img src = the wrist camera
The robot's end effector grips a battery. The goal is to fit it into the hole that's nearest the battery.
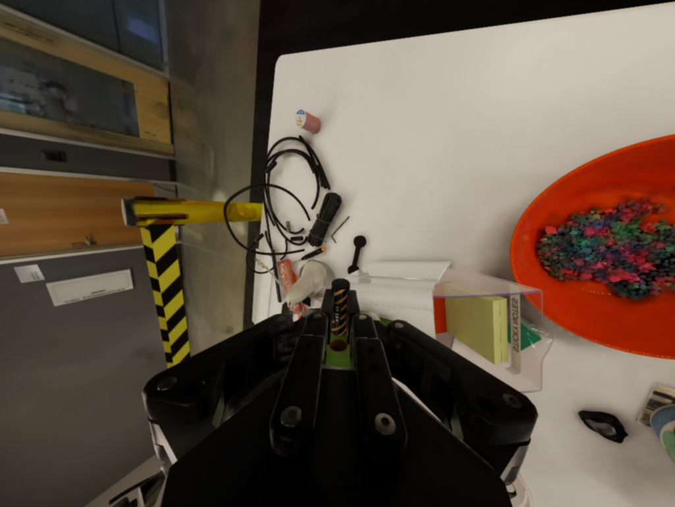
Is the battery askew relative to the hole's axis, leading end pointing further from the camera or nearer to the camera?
further
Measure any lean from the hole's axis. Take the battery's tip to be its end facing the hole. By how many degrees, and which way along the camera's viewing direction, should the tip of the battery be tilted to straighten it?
13° toward the camera
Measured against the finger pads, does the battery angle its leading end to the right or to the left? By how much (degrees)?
right, 1°
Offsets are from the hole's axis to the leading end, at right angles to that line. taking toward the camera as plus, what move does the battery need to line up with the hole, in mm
-4.1 mm
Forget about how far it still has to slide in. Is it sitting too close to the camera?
Yes
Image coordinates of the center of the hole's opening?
(338, 345)
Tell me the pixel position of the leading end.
(339, 330)
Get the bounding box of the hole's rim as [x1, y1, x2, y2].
[329, 339, 346, 351]
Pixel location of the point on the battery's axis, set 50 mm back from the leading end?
(340, 283)
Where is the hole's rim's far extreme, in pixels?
(338, 339)
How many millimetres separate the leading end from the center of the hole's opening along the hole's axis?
17.9 mm
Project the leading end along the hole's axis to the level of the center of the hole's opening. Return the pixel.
(338, 348)
